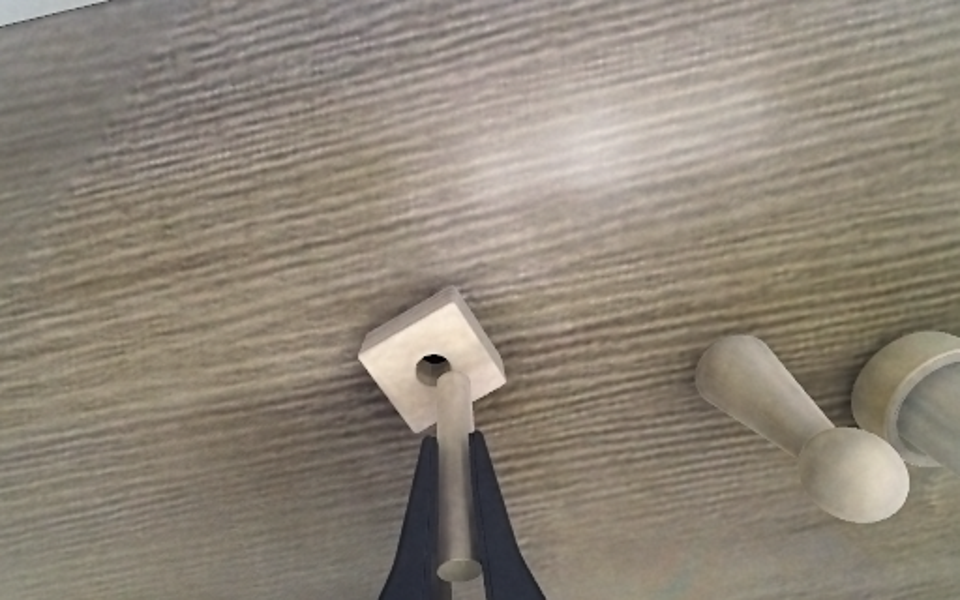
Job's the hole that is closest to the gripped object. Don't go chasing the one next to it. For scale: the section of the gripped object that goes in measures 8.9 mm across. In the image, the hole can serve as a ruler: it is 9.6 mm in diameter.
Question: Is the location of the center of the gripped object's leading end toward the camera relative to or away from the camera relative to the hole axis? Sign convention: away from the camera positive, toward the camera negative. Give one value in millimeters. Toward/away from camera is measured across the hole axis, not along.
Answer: +0.1
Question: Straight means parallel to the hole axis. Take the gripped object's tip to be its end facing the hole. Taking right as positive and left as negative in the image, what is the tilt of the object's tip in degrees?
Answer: -2°
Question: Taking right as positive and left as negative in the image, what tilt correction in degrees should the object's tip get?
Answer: 2°
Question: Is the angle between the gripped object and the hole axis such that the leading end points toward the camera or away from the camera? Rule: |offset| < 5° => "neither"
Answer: toward
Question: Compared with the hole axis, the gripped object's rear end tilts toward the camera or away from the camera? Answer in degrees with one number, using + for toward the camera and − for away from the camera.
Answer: -18
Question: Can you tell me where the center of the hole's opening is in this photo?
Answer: (433, 371)
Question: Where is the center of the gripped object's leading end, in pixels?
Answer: (453, 381)
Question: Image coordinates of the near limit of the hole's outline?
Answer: (433, 355)
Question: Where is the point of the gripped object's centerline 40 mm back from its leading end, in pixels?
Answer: (460, 527)
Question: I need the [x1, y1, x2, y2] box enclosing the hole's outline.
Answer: [415, 355, 451, 387]
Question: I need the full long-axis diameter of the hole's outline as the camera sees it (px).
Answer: 36 px
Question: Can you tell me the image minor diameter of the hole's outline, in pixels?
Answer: 32 px
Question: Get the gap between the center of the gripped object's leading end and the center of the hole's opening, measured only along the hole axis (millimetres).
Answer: 5.4 mm
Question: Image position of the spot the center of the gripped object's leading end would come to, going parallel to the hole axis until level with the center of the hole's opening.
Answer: (453, 372)
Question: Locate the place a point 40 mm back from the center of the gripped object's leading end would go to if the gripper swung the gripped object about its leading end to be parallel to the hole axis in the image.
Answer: (455, 481)
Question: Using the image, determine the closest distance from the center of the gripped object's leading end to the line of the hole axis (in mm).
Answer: 5.3 mm
